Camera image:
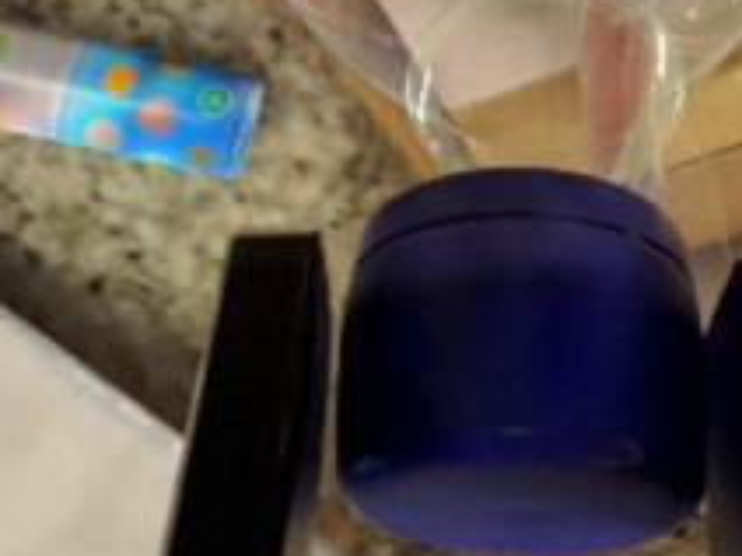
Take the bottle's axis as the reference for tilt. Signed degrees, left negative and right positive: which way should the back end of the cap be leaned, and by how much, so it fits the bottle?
+2°

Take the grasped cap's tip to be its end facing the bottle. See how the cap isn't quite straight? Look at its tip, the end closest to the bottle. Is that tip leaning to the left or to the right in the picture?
Right

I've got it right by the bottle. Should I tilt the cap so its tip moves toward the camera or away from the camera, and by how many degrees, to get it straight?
Tip away from the camera, 17°

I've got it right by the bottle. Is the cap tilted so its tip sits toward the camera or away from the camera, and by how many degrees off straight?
Tip toward the camera, 17°

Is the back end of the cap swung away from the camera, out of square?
Yes

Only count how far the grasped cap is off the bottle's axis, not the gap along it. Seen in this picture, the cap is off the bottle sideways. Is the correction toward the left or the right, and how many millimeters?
Toward the right, 3 mm

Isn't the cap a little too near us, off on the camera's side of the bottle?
Yes
